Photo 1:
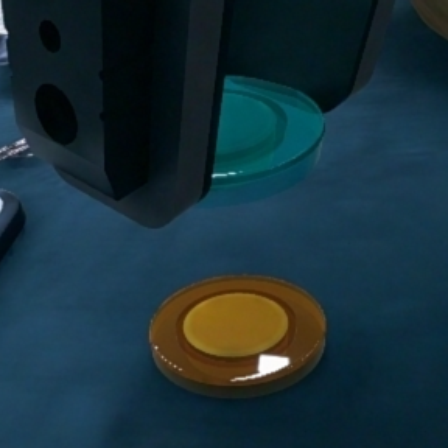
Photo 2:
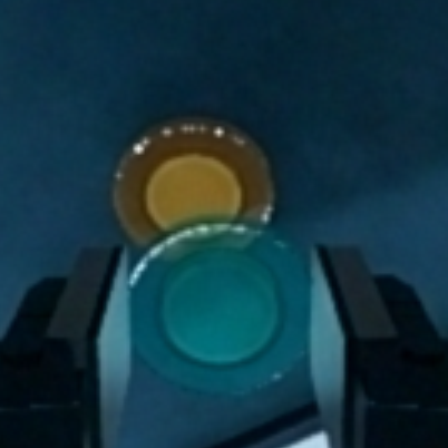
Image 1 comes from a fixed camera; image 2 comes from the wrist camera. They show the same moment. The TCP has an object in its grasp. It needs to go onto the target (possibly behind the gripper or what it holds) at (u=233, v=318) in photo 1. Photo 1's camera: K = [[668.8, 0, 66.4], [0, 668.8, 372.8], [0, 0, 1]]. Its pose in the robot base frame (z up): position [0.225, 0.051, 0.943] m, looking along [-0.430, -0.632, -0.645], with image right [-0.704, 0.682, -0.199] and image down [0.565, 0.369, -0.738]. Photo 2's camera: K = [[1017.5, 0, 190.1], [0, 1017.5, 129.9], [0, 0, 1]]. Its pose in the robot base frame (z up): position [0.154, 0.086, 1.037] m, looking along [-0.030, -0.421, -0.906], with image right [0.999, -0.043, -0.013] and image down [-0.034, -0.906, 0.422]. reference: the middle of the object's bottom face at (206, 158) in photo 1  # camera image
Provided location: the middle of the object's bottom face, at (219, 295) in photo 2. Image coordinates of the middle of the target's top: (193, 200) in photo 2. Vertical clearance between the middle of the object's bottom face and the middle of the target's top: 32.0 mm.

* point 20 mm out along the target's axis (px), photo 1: (229, 218)
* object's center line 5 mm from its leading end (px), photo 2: (219, 310)
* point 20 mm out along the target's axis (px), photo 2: (192, 256)
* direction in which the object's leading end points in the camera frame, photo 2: [0.02, -0.32, 0.95]
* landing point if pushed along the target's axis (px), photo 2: (217, 199)
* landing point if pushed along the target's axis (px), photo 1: (218, 332)
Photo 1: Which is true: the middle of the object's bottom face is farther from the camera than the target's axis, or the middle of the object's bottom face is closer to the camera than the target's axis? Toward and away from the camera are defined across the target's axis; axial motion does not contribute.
closer
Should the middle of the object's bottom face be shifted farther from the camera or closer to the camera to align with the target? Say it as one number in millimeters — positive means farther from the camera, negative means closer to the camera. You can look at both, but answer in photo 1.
3.6
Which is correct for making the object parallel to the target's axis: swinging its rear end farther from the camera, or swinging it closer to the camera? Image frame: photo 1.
farther
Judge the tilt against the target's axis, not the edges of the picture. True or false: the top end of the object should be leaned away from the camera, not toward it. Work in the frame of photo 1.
True
